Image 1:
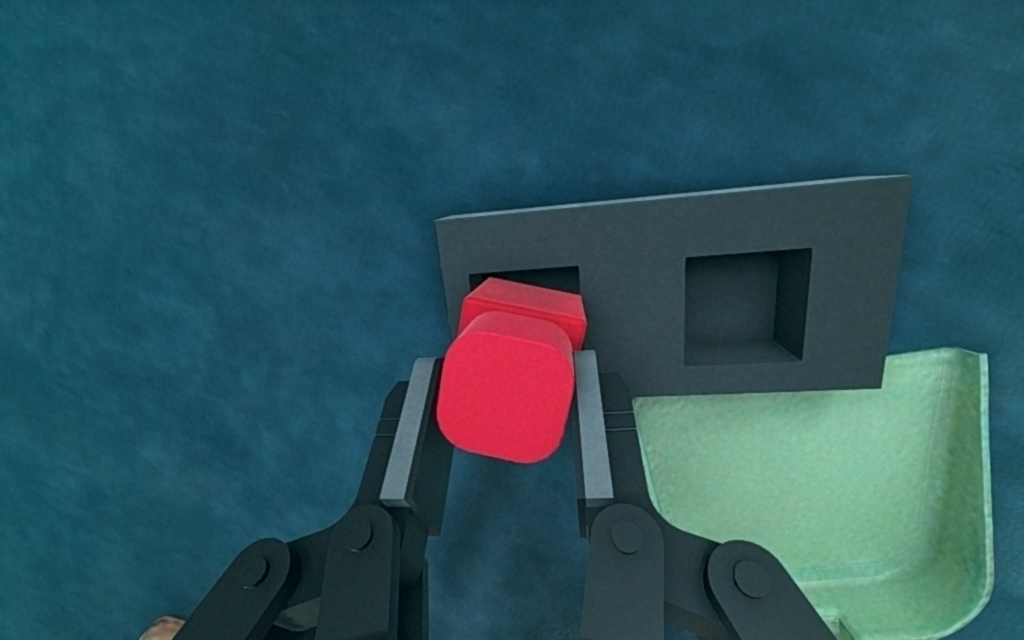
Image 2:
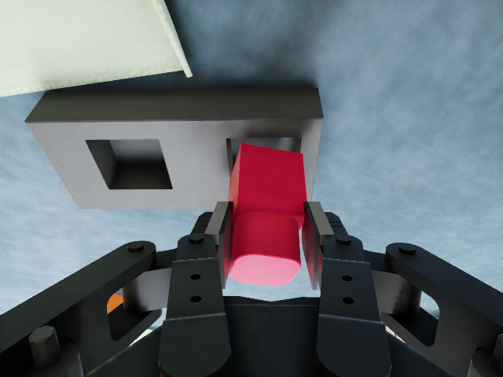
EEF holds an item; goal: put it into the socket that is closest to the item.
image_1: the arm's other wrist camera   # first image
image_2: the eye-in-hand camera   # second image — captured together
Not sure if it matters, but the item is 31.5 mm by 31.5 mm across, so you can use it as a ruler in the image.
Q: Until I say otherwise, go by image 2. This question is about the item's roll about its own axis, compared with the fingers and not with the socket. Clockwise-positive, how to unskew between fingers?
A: -15°
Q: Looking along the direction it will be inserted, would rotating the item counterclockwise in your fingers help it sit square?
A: Yes
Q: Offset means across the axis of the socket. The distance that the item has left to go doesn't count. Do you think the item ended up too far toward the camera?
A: Yes
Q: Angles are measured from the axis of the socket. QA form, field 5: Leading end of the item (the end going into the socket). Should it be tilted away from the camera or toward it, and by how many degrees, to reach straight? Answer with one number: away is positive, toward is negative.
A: 4°
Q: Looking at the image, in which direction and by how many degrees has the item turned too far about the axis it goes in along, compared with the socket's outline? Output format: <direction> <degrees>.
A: clockwise 15
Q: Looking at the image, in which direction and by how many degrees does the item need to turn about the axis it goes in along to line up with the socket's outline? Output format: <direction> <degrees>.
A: counterclockwise 15
